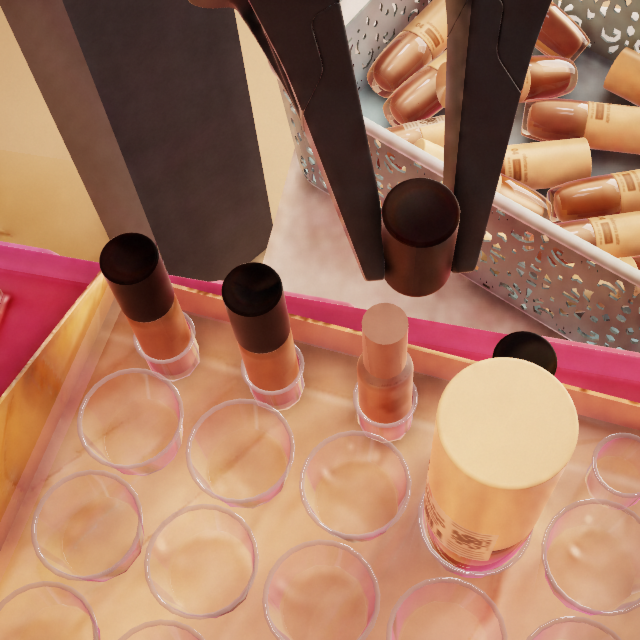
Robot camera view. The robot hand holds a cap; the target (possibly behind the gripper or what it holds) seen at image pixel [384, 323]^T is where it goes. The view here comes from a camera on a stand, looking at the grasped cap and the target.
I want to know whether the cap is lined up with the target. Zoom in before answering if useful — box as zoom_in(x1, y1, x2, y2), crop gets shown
zoom_in(280, 150, 500, 370)
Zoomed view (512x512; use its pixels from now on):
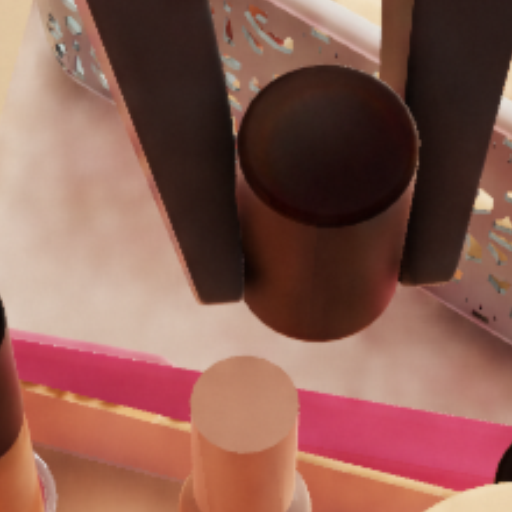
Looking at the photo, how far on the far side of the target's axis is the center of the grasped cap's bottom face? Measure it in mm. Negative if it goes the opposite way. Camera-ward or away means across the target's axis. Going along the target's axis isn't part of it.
-0.4
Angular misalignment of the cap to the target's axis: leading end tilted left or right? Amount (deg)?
Left, 1 degree
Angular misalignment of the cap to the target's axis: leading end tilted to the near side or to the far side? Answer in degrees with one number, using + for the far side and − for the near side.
5
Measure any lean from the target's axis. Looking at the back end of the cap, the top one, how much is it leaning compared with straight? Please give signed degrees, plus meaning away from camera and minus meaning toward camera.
-5°
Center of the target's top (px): (244, 403)
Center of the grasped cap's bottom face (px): (316, 269)
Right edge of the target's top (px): (299, 405)
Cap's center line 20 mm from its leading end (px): (328, 166)
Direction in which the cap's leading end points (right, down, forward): [0.04, 0.37, 0.93]
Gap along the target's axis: 28.8 mm
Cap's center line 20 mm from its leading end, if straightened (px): (323, 150)
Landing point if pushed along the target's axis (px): (306, 410)
